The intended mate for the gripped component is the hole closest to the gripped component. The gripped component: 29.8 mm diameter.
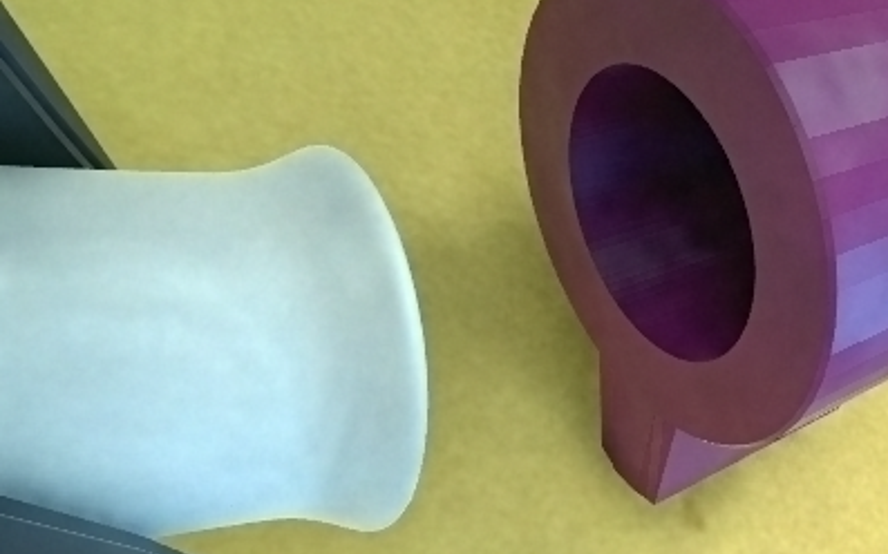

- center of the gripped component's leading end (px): [352, 343]
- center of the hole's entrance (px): [655, 221]
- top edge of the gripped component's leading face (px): [320, 151]
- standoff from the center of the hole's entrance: 33.0 mm
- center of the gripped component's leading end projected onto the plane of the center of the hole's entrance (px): [683, 236]
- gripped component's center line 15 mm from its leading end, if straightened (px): [136, 412]
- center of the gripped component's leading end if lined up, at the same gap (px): [326, 321]

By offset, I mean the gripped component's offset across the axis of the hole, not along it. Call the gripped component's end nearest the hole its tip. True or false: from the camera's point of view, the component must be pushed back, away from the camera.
True

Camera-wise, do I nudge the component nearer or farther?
farther

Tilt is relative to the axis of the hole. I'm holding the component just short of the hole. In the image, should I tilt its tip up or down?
Up

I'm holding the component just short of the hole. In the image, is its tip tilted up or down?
Down

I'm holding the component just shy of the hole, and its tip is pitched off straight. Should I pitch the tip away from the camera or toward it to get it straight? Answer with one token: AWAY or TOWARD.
TOWARD

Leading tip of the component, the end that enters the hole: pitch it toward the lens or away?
Toward the lens
